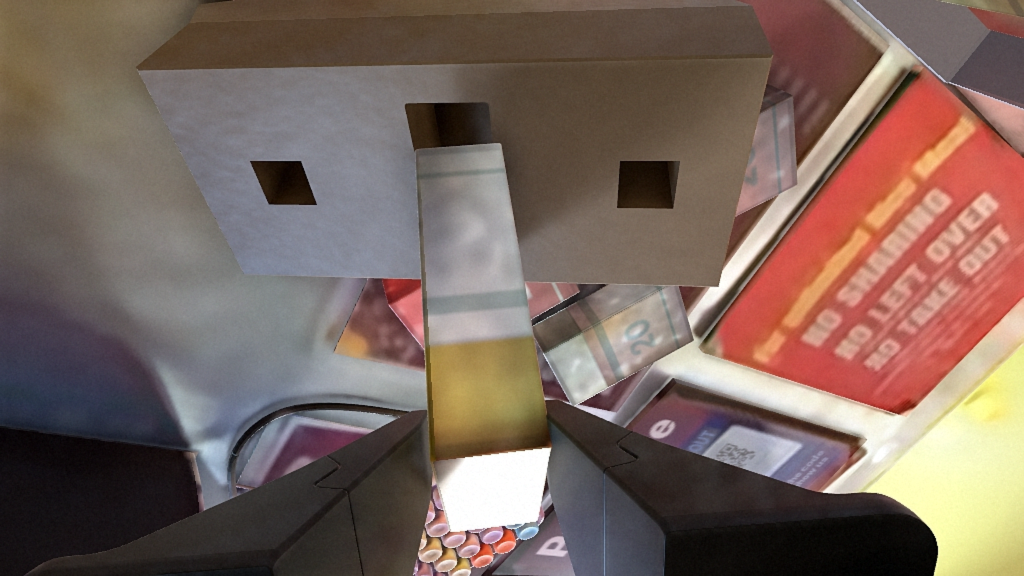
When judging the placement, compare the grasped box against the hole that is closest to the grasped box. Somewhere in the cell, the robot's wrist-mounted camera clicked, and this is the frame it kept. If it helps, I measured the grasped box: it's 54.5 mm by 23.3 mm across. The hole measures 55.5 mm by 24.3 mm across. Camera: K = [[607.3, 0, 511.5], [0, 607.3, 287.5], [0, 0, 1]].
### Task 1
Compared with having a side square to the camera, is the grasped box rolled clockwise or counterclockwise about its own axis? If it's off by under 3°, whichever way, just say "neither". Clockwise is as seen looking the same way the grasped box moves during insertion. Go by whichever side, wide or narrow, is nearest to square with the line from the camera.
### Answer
neither
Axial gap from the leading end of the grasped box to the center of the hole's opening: 11.2 mm
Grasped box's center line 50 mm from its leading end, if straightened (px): (429,340)

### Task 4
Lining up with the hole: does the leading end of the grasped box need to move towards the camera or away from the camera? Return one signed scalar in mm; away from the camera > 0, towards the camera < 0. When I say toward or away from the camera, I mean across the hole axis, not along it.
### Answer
-1.8

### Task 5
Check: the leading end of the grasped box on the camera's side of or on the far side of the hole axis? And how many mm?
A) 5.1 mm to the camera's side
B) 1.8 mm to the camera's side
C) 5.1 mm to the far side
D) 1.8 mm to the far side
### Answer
D
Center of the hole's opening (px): (458,184)
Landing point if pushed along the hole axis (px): (468,192)

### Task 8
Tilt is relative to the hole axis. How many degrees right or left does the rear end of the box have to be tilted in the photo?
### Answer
16° left.

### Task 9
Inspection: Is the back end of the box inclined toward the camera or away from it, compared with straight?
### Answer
The back end is inclined 6° away from the camera.

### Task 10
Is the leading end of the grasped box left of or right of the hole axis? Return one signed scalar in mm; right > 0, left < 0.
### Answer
3.7
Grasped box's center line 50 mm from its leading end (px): (478,358)
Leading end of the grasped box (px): (463,214)
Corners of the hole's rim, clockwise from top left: (403,103), (488,102), (504,251), (435,250)
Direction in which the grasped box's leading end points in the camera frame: [-0.12, -0.81, 0.57]

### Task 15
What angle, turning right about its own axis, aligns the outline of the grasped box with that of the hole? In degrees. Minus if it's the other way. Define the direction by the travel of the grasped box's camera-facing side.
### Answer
-5
